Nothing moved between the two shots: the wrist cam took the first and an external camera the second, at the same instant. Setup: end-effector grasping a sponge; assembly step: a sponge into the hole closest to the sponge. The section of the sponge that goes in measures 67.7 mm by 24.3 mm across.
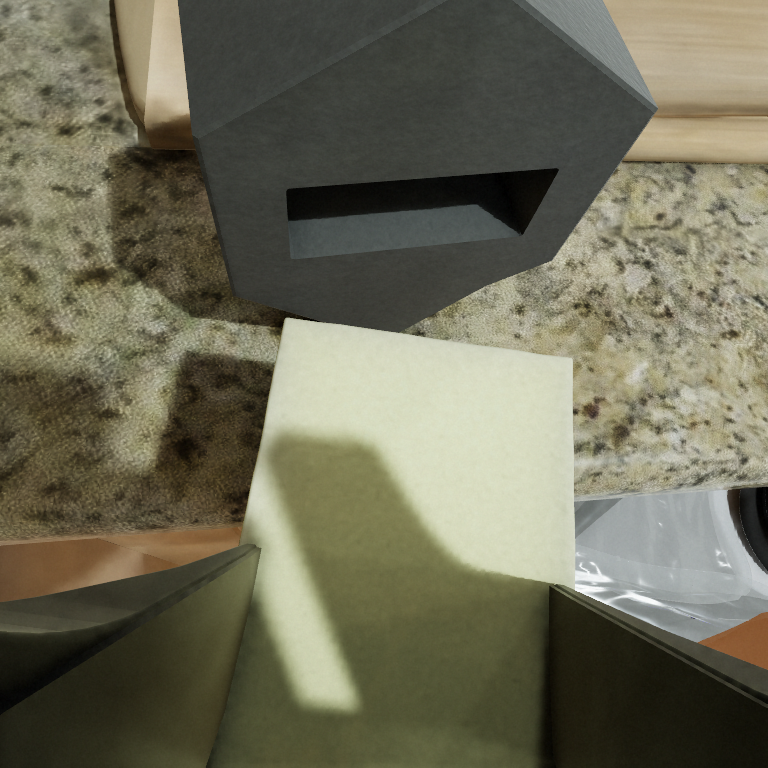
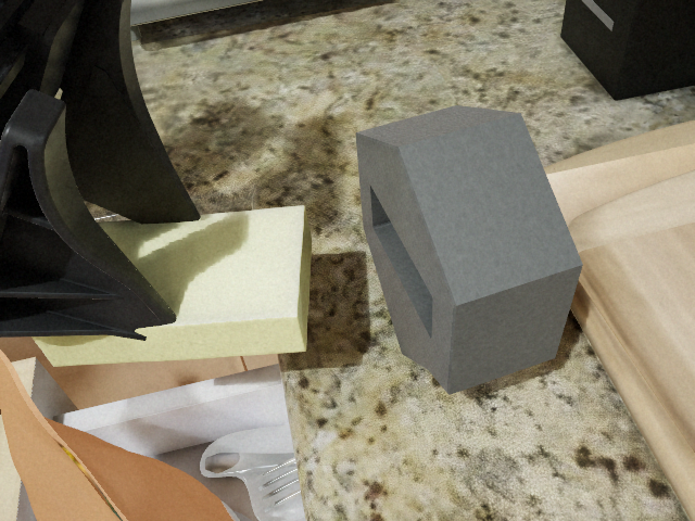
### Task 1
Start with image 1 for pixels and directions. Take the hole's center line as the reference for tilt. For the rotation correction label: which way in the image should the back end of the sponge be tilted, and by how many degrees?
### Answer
Right, 18°

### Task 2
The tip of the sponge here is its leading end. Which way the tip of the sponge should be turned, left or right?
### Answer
It should be turned to the left.

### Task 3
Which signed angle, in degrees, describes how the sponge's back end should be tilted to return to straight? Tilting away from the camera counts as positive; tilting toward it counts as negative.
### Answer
+4°

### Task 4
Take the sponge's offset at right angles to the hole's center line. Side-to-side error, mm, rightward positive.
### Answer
-8.7 mm

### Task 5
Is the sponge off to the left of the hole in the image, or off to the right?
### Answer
It's off to the left.

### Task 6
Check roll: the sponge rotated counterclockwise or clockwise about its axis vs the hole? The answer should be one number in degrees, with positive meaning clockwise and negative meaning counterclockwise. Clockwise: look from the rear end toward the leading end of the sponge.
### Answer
-3

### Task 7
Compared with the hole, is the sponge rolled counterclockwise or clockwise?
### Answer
Counterclockwise
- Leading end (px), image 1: (423, 356)
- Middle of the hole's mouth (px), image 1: (419, 215)
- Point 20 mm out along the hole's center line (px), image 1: (437, 277)
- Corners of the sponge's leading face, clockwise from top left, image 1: (284, 314), (574, 356), (538, 391), (292, 356)
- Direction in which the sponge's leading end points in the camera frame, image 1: [0.12, -0.93, 0.36]
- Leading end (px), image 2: (306, 274)
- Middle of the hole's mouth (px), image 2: (399, 258)
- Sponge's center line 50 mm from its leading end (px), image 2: (196, 282)
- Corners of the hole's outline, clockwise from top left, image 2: (370, 184), (433, 298), (431, 340), (372, 227)
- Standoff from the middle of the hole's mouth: 41.4 mm
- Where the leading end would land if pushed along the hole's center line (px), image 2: (392, 248)
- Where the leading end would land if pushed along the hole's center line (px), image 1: (388, 222)
